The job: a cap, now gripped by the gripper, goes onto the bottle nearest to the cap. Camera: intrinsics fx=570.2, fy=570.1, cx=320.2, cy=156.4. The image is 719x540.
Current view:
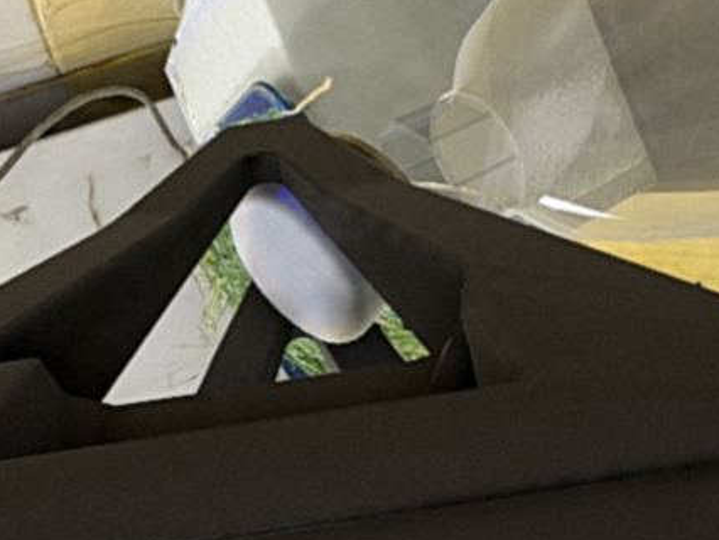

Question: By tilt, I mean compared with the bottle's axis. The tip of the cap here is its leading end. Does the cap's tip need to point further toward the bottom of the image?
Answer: Yes
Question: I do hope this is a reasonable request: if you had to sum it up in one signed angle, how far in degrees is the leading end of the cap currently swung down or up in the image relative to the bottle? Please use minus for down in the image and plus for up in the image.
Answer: +13°
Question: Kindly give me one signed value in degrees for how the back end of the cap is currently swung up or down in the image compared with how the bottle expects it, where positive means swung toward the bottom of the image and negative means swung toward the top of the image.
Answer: +13°
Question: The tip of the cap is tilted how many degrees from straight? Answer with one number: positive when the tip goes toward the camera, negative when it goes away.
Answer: -14°
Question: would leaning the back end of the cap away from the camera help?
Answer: yes
